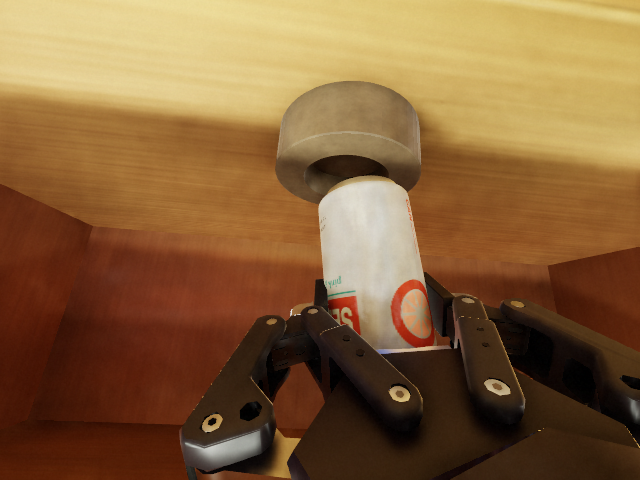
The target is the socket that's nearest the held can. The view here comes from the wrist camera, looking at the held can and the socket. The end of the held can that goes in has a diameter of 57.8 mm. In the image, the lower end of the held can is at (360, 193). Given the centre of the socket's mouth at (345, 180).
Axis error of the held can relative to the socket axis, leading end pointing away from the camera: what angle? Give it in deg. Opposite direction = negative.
0.5
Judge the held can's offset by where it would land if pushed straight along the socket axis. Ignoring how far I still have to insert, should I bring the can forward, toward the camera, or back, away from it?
I should bring it back.
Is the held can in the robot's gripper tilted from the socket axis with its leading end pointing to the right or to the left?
Left
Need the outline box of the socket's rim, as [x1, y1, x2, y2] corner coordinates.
[304, 154, 389, 198]
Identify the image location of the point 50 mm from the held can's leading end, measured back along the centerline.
(370, 267)
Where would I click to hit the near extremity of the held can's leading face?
(362, 174)
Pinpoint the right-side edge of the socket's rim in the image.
(389, 180)
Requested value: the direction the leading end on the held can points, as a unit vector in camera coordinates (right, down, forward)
[-0.07, -0.95, 0.30]
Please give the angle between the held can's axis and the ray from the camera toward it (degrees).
63.3°
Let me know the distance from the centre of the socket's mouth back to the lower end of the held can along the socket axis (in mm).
15.5 mm
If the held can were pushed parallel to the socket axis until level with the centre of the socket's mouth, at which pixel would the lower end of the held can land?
(361, 173)
